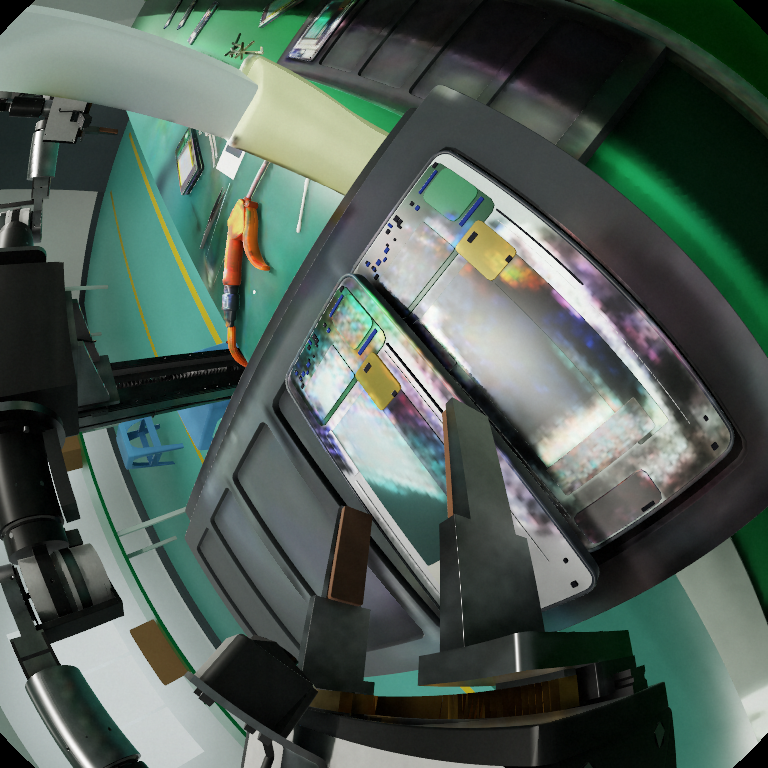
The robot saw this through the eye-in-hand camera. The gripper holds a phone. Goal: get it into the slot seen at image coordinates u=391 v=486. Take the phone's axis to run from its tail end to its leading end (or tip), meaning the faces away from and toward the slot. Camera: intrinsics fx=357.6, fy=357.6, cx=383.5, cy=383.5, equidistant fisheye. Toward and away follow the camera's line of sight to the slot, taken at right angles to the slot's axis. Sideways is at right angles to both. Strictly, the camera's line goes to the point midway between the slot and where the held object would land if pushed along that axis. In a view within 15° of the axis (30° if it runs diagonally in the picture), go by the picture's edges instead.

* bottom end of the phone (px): [418, 463]
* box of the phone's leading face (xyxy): [291, 267, 607, 629]
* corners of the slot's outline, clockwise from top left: [332, 303], [564, 582], [442, 632], [270, 405]
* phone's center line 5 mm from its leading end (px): [412, 467]
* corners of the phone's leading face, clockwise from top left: [357, 267], [607, 575], [468, 629], [291, 380]
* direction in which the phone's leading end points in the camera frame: [0.63, -0.14, 0.76]
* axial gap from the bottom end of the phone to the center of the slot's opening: 9 mm
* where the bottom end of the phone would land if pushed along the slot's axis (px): [428, 456]
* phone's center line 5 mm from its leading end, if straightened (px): [412, 467]
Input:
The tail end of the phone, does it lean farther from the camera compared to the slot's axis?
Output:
yes
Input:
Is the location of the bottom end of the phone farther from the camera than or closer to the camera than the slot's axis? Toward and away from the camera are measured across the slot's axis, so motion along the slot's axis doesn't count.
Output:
closer
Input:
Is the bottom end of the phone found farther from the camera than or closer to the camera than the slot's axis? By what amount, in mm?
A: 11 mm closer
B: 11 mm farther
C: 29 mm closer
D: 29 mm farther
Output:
C
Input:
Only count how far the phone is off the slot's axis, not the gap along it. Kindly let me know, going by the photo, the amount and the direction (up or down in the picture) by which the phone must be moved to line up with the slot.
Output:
Down, 2 mm
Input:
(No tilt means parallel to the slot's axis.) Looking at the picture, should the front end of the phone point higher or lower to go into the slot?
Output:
higher
